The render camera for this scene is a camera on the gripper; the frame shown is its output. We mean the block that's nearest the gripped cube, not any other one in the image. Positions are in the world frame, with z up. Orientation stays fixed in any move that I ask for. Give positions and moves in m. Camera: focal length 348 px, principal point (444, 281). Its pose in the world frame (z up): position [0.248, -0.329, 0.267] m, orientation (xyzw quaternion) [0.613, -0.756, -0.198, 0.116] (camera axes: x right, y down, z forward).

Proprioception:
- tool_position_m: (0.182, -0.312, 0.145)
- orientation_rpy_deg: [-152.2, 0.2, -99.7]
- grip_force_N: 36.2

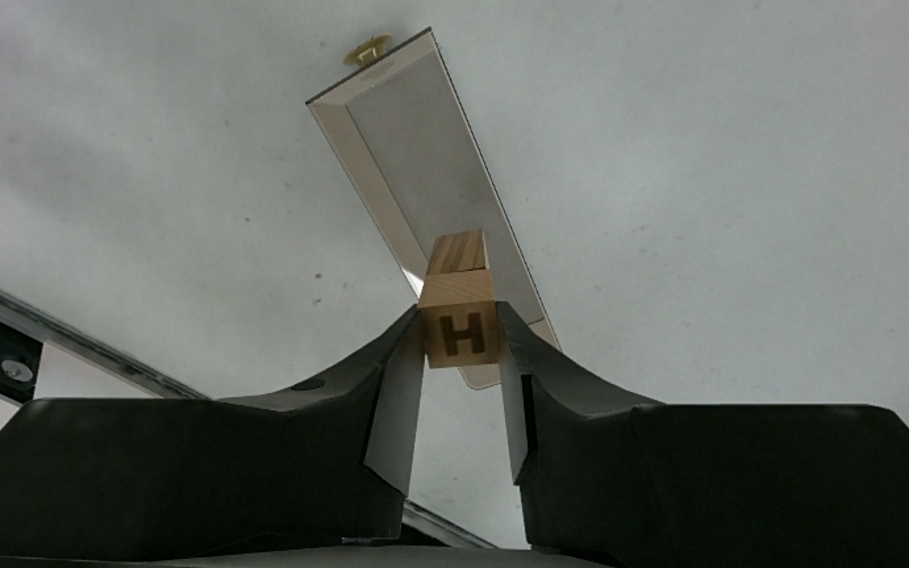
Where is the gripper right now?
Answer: (0.182, -0.312, 0.145)
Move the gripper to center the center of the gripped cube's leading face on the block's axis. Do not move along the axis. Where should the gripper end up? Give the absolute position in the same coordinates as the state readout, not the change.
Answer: (0.180, -0.311, 0.145)
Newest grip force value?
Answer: 36.2 N
